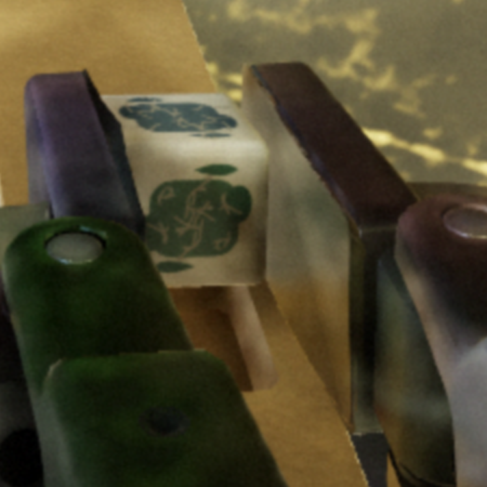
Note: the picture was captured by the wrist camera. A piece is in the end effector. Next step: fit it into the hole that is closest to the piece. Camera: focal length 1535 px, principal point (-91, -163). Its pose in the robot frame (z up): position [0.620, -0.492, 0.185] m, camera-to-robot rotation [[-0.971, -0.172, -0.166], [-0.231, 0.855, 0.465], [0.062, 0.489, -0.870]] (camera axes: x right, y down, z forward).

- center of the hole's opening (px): (166, 321)
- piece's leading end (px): (174, 255)
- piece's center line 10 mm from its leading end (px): (177, 169)
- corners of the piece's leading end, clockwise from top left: (87, 225), (227, 222), (268, 288), (115, 292)
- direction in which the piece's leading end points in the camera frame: [-0.01, 0.98, 0.18]
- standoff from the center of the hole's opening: 7.8 mm
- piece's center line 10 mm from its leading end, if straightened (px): (180, 186)
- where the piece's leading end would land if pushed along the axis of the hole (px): (169, 308)
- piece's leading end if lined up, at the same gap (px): (171, 269)
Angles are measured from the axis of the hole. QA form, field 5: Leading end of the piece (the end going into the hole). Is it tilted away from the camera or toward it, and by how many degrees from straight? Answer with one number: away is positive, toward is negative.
-19°
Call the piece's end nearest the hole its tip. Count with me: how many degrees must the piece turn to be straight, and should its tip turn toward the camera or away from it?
19 degrees, away from the camera.
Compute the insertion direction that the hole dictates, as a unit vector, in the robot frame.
[-0.25, 0.97, 0.00]
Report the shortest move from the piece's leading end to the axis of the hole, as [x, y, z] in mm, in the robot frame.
[0.7, 0.2, 1.9]
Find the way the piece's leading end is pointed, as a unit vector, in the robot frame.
[-0.19, 0.93, 0.32]
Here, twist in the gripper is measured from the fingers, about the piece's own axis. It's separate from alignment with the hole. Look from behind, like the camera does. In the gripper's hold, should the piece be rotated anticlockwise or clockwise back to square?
It should be rotated clockwise by 2 degrees.
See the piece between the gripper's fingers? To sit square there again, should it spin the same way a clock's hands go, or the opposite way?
It should spin the same way as a clock's hands, by 2°.
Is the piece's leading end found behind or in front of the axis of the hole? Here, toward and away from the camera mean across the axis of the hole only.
behind
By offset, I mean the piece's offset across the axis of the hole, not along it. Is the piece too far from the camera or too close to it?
Too far from the camera, by 2.0 mm.
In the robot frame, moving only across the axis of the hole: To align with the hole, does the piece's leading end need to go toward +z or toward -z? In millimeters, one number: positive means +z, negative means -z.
1.9
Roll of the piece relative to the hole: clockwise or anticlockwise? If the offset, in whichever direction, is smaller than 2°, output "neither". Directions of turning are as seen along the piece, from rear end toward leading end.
neither
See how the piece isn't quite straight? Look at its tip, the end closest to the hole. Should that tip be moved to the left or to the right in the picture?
Left
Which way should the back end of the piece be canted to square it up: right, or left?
It should be canted right.
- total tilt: 19°
